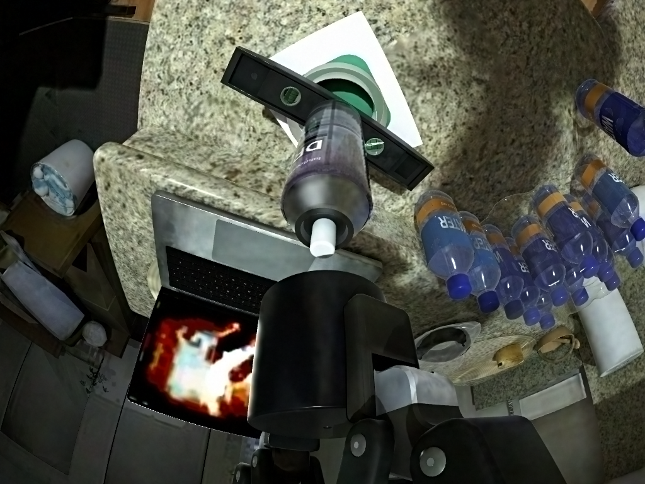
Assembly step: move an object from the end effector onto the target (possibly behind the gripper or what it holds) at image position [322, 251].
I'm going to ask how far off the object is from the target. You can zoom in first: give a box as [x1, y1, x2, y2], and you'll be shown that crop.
[200, 150, 450, 400]
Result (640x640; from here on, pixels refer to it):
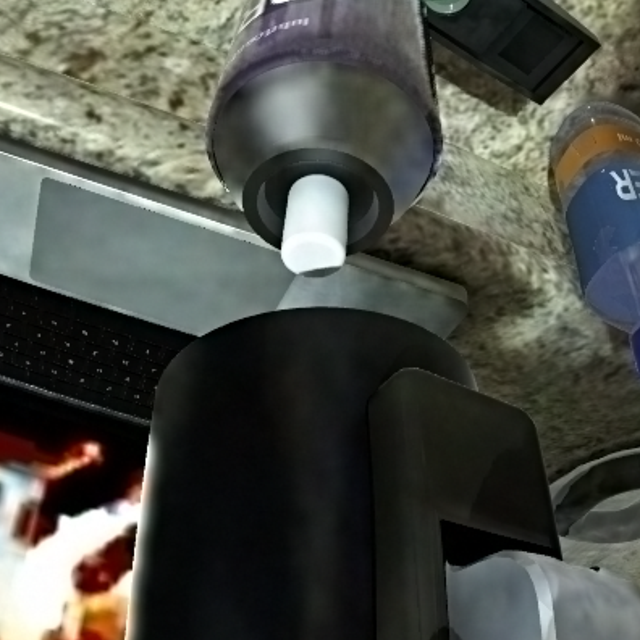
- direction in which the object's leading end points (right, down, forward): [-0.03, -0.65, 0.76]
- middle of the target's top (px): (312, 260)
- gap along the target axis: 30.7 mm

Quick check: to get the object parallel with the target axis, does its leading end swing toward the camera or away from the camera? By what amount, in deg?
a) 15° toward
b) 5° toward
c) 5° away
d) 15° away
b

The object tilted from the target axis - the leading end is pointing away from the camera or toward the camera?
away
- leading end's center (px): (316, 416)

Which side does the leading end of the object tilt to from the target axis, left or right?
left

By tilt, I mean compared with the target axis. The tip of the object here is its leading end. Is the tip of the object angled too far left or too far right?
Too far left
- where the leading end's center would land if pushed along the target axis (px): (327, 272)

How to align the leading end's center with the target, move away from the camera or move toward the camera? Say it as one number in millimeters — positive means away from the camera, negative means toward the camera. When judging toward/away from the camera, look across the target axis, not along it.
-3.0

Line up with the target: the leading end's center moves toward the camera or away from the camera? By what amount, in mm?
3.0 mm toward
